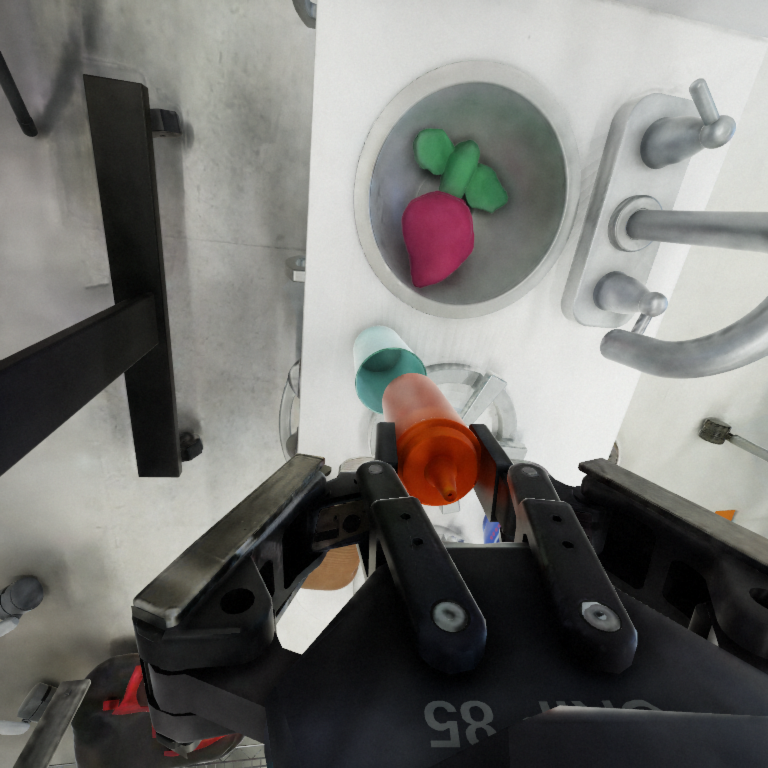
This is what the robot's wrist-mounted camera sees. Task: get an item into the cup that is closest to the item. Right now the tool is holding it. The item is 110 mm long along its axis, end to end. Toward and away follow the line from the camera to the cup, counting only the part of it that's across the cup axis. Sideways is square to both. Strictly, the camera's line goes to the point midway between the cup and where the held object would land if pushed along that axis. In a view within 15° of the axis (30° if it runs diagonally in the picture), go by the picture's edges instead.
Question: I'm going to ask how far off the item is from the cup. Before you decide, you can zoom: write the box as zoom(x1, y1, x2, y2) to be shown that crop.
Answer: zoom(250, 200, 620, 570)
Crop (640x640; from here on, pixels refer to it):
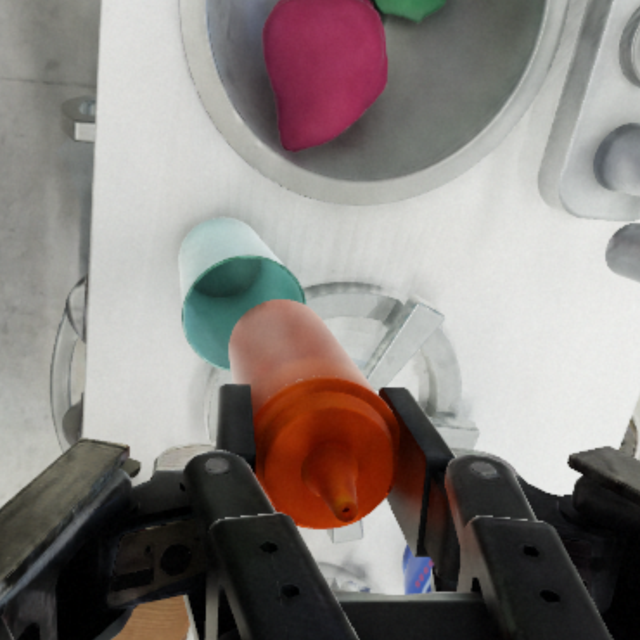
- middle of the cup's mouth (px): [245, 315]
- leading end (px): [279, 348]
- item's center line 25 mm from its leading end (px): [288, 371]
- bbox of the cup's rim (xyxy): [185, 258, 303, 369]
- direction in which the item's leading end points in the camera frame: [-0.05, -0.23, 0.97]
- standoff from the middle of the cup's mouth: 32.2 mm
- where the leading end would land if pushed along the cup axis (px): [261, 310]
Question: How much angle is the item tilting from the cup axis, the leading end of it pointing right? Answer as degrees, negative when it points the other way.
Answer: +1
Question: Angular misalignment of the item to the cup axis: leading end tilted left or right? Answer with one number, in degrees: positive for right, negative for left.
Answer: +1
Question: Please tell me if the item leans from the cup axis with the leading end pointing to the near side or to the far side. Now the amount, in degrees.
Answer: 11° to the far side
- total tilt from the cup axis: 11°
